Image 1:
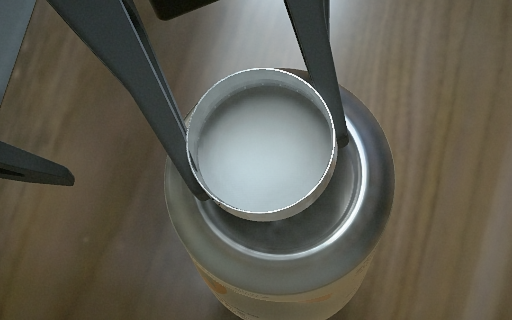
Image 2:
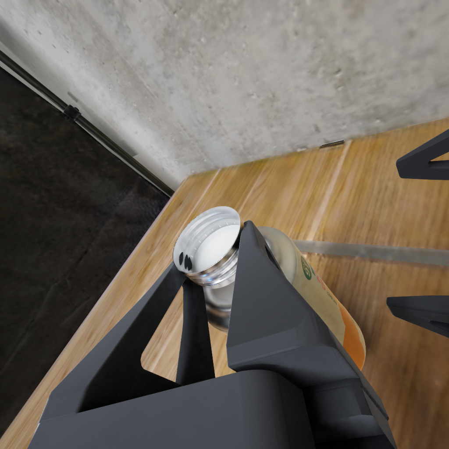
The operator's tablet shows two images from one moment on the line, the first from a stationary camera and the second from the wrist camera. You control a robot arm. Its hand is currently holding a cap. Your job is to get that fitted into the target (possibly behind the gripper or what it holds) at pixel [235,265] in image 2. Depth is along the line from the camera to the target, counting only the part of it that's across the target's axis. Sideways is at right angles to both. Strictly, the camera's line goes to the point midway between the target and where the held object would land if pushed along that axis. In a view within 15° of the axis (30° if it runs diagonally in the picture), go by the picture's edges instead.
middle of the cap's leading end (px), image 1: x=266, y=154
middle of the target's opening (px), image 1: x=279, y=173
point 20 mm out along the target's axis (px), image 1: x=278, y=158
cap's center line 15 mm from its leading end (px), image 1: x=261, y=141
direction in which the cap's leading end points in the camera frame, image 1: [0.11, 0.21, 0.97]
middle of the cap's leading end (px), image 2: x=223, y=256
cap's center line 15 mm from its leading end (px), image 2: x=207, y=239
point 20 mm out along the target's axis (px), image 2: x=213, y=246
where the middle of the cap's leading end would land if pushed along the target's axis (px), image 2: x=238, y=269
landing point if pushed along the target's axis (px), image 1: x=268, y=164
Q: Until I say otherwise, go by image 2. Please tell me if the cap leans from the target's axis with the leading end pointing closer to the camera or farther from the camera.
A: farther
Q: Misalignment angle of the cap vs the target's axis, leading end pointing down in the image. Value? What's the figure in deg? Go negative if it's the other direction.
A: 2.7
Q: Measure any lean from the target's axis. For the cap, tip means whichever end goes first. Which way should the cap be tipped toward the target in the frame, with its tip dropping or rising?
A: rising
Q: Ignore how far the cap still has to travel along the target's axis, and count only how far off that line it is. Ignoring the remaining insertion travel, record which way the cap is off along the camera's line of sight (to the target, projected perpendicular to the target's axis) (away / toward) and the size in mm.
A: Toward, 4.0 mm
